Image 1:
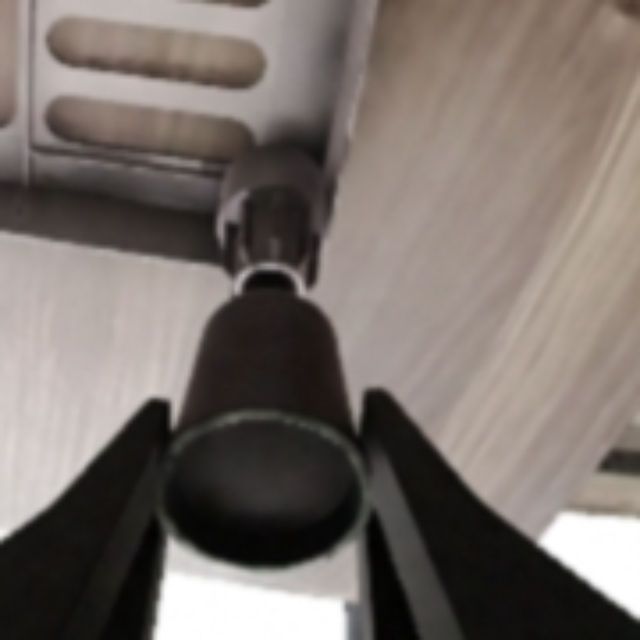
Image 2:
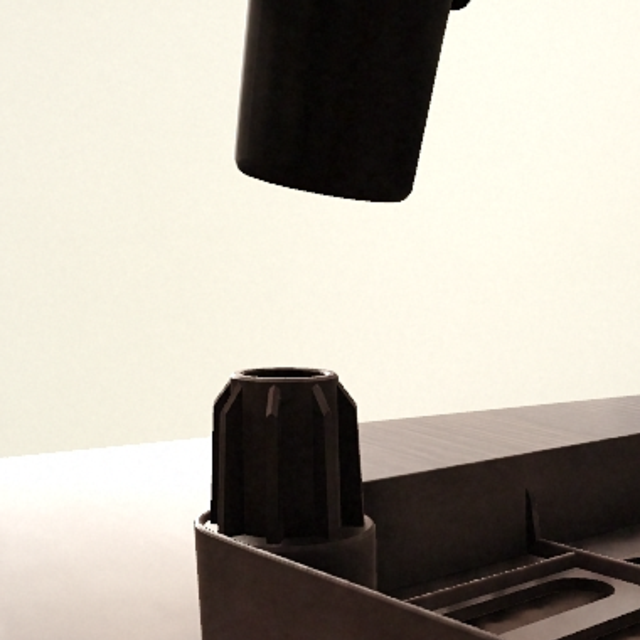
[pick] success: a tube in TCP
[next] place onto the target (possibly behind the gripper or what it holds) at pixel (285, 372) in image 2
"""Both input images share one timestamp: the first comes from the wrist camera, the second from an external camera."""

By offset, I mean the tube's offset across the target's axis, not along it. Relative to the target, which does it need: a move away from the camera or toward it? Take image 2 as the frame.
away
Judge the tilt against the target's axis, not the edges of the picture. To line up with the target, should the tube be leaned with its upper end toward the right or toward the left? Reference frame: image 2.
Its upper end should be leaned toward the left.
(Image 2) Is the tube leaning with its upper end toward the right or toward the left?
Its upper end is leaning toward the right.
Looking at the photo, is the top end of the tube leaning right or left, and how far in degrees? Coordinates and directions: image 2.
Right, 8°
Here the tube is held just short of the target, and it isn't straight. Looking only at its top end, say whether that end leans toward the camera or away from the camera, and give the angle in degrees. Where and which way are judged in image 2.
Toward the camera, 9°
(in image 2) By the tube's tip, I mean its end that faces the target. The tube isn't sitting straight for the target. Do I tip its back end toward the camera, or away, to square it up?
Away
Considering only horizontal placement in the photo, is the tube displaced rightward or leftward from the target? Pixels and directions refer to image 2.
It's displaced rightward.
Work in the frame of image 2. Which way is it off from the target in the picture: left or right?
Right
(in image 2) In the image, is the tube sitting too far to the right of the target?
Yes
